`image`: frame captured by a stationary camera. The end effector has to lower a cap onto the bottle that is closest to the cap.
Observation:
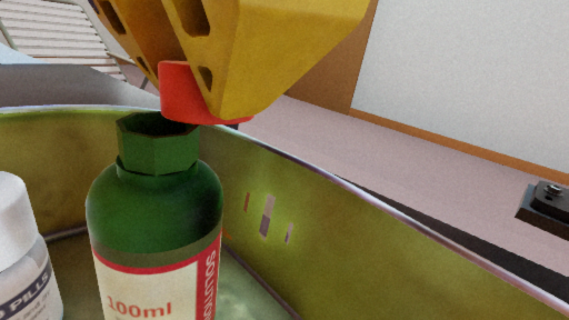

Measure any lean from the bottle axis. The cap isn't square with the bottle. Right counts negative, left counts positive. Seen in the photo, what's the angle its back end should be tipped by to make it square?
-2°
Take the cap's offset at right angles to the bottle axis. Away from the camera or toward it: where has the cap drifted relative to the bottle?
Away from it
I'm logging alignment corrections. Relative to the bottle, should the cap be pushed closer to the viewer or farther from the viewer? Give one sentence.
It should be pushed closer to the viewer.
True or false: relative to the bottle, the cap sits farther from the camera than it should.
True
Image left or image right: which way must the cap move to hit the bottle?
Image left
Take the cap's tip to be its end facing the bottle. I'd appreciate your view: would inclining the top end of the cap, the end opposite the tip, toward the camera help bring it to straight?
Yes
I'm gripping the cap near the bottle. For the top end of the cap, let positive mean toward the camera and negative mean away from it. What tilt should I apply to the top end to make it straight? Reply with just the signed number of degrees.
7
